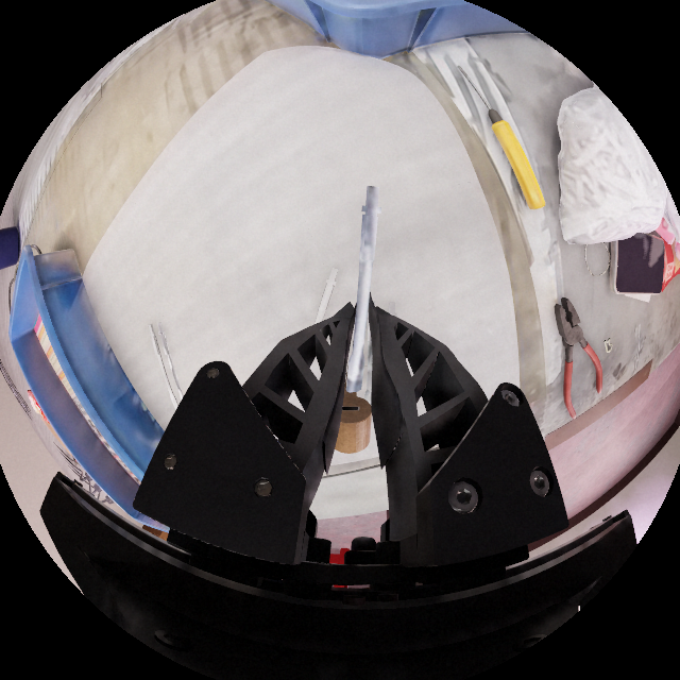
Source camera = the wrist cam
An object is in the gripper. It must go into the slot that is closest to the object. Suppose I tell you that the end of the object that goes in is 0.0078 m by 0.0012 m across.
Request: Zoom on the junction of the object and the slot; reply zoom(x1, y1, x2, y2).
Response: zoom(300, 320, 430, 450)
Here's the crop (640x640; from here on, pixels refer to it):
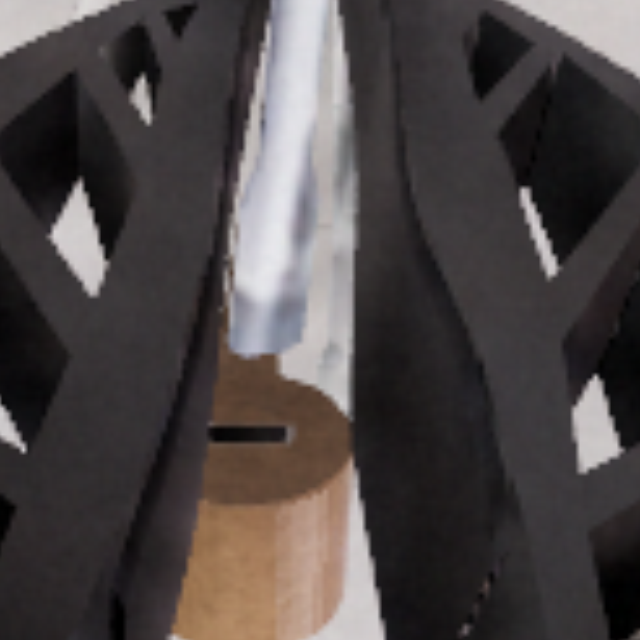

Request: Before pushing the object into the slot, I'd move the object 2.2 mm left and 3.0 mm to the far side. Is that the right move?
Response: No. Swing the object's rear end 4° left and 7° to the far side, pivoting on its leading end. Roll it 15° clockwise, as seen from its rear end. Then make that move, and push it straight in.

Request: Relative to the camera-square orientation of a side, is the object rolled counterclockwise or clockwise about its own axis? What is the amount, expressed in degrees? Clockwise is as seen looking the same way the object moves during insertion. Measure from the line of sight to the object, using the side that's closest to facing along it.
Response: Can't tell exactly from this view: probably between 2° clockwise and 27° counterclockwise. I'd look again from closer, or from another side.
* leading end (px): (264, 352)
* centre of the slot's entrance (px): (243, 434)
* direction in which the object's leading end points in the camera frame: [-0.05, 0.87, 0.49]
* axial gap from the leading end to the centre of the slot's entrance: 13.1 mm
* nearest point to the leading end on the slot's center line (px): (243, 336)
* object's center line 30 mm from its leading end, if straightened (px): (265, 80)
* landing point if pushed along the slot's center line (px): (263, 450)
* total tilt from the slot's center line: 8°
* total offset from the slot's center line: 3.8 mm
